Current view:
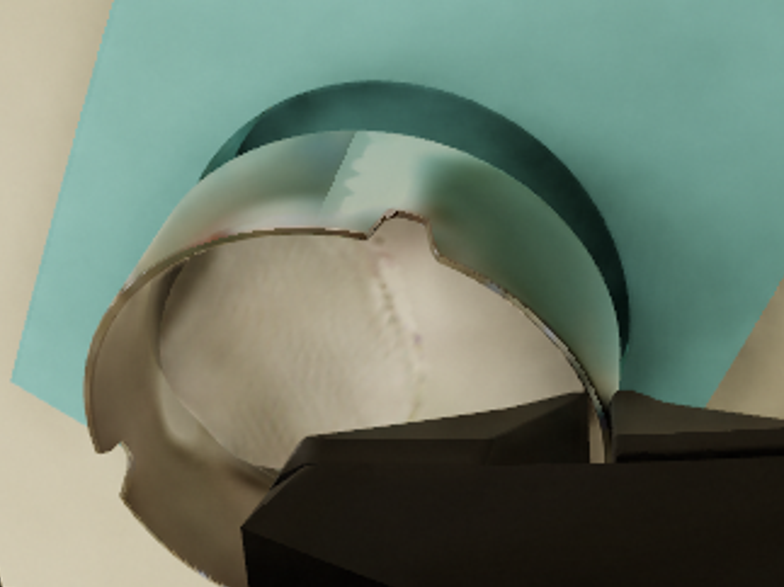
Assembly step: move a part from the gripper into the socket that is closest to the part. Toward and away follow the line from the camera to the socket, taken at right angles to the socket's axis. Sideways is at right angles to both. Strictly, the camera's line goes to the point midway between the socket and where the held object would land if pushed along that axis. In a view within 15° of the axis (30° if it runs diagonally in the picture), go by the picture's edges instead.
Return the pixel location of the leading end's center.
(376, 341)

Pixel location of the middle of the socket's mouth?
(391, 312)

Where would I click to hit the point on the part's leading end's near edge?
(498, 164)

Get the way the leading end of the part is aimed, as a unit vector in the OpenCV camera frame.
[0.25, -0.45, 0.86]

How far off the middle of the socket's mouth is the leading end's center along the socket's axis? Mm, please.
10.2 mm

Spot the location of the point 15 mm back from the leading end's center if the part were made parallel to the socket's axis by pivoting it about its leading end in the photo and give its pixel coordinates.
(349, 382)

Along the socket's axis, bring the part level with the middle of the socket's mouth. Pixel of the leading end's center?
(393, 316)

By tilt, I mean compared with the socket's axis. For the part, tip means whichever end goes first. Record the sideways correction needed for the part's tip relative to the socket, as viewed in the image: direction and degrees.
Right, 9.9°

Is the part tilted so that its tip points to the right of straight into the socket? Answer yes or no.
no

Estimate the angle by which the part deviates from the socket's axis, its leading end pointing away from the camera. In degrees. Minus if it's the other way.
-5.3
